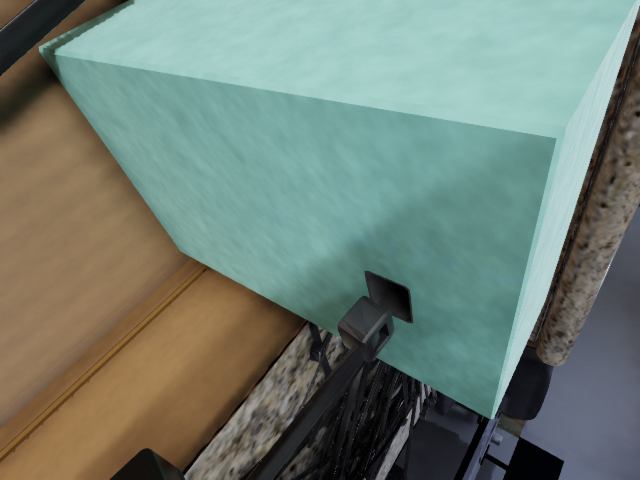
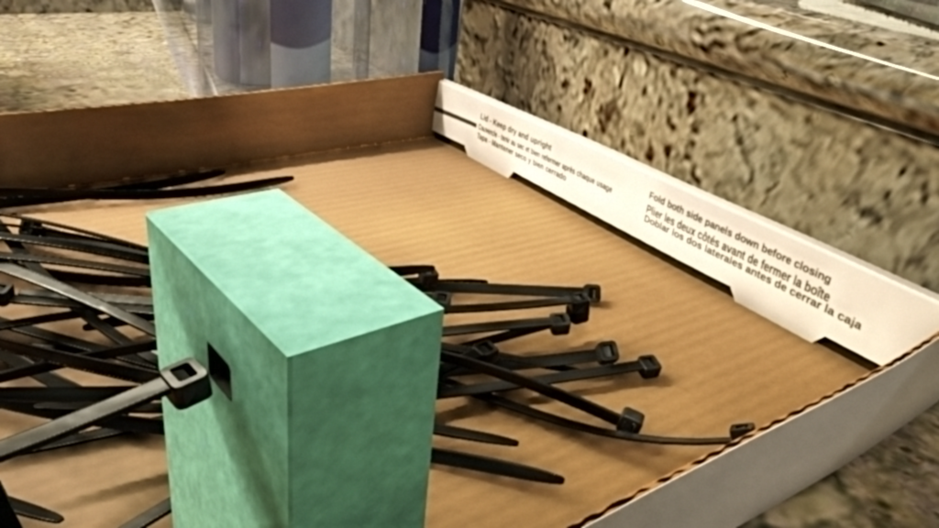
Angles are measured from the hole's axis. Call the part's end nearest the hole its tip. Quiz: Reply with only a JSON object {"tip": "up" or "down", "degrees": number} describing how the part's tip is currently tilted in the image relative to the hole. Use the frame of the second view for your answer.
{"tip": "up", "degrees": 4}
